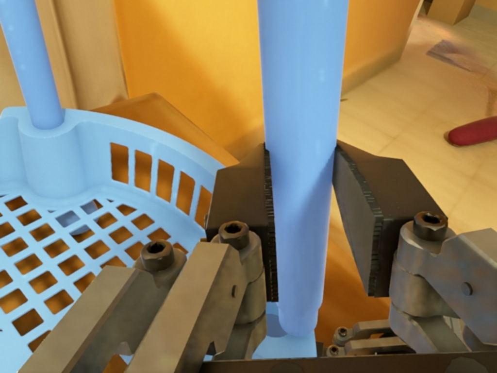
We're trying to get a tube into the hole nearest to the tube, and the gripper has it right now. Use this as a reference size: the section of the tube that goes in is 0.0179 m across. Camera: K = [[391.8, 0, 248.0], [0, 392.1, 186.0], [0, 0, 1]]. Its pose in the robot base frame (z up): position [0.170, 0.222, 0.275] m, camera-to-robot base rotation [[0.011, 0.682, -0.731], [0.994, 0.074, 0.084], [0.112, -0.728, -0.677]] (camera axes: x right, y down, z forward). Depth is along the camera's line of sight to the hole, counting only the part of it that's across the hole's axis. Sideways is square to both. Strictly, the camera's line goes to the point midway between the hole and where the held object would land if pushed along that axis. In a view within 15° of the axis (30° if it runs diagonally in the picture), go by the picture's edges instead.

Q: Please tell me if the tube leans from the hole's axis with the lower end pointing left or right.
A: right

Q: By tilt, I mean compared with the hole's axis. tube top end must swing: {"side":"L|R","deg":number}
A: {"side":"R","deg":11}

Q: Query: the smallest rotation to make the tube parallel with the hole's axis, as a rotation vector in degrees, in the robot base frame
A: [-11, 1, 0]

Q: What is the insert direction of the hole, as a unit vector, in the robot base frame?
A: [0.00, 0.00, -1.00]

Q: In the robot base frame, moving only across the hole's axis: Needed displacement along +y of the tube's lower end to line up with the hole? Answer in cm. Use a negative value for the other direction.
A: -1.08

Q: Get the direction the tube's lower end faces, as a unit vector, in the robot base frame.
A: [0.03, 0.19, -0.98]
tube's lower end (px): (297, 319)
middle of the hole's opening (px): (274, 318)
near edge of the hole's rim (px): (267, 335)
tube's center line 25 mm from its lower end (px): (298, 289)
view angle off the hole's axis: 30 degrees
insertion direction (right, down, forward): [-0.11, 0.73, 0.68]
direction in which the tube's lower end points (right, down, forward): [0.08, 0.75, 0.66]
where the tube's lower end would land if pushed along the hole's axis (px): (296, 322)
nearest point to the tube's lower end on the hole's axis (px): (275, 315)
